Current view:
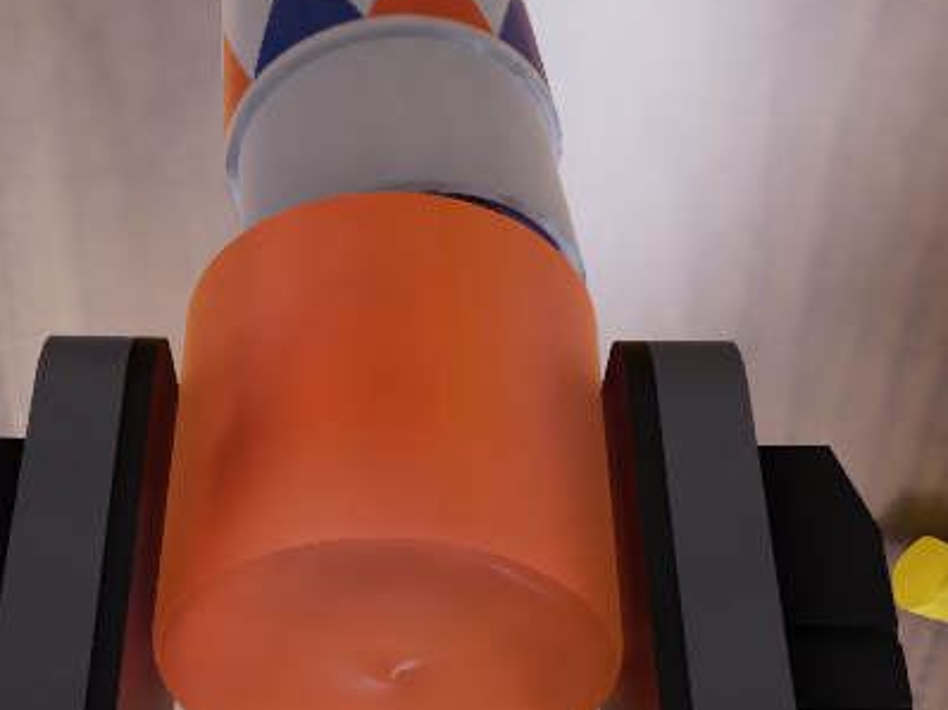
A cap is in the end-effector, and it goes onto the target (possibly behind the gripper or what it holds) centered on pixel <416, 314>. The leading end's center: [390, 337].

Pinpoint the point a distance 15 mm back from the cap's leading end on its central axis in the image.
[388, 527]
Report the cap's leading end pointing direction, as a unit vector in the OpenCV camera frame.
[0.03, -0.68, 0.74]
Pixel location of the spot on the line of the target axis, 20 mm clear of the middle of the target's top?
[450, 539]
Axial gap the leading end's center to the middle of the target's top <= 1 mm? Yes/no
No
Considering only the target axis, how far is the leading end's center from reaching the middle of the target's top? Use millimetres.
7.2 mm
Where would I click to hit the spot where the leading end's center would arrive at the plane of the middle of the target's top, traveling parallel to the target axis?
[381, 263]
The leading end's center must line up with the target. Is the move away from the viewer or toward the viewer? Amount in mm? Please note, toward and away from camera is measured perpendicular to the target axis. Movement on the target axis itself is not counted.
5.4 mm away
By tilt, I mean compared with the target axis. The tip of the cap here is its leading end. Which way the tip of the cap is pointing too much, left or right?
It points too much to the right.
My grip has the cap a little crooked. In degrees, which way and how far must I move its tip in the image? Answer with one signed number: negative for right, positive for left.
6°
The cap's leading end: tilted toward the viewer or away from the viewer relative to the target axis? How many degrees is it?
3° toward
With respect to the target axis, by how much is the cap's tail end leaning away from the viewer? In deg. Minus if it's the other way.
3
